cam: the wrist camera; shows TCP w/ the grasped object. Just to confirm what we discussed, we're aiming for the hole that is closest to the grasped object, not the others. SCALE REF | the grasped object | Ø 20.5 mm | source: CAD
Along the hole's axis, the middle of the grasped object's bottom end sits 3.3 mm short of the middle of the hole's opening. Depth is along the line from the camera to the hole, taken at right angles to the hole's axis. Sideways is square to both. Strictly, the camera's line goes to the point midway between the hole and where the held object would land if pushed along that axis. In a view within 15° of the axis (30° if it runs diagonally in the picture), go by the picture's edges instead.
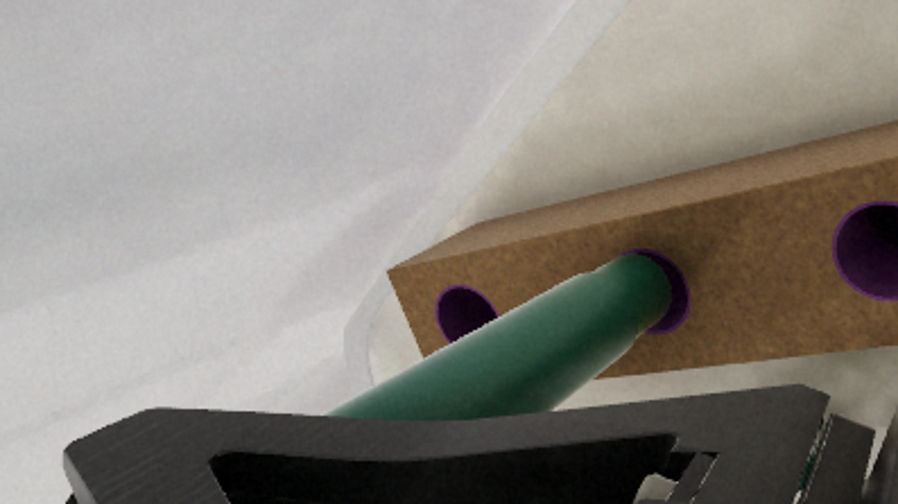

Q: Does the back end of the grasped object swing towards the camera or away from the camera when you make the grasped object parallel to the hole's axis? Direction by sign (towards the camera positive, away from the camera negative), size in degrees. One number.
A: -4

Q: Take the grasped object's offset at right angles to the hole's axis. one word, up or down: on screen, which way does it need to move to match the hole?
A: down

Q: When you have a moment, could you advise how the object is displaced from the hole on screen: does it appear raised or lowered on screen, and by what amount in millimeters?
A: Raised, 2.2 mm

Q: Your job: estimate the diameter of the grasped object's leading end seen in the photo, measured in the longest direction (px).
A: 75

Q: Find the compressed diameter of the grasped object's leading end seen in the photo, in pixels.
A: 64

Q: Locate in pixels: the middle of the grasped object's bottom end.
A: (637, 289)

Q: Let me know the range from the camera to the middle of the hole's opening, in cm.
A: 20.5 cm

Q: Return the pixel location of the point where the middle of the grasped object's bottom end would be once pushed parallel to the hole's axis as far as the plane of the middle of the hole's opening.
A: (643, 284)

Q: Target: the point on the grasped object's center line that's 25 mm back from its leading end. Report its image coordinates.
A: (586, 323)
